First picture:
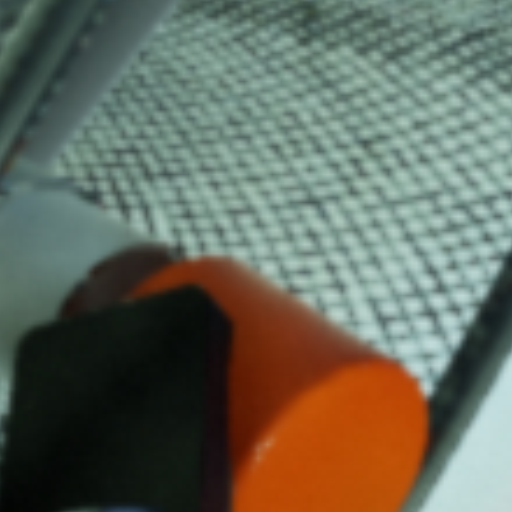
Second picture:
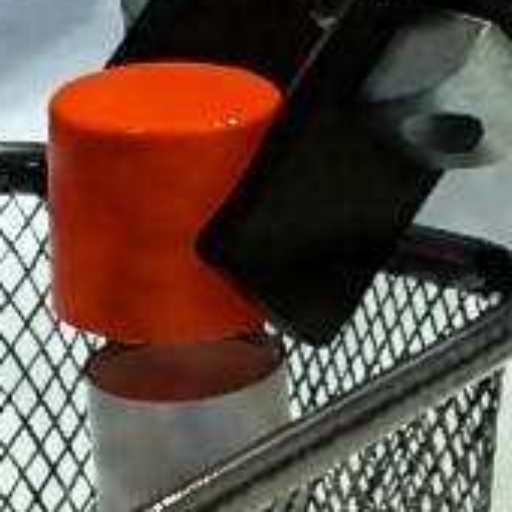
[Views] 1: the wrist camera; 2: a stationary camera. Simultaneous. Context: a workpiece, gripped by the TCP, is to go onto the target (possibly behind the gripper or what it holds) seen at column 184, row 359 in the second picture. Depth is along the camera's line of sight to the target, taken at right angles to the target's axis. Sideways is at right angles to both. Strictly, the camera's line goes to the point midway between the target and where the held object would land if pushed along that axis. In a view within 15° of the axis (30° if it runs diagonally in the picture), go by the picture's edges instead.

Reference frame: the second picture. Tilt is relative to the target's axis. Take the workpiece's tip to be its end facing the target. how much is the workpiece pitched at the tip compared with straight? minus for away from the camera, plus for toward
+2°
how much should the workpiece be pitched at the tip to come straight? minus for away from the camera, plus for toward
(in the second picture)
-2°
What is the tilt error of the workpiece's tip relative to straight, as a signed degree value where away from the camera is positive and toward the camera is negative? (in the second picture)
-2°
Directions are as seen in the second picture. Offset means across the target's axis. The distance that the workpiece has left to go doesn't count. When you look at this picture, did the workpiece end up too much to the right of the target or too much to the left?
left
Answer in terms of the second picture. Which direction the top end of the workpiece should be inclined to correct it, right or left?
It should be inclined to the left.
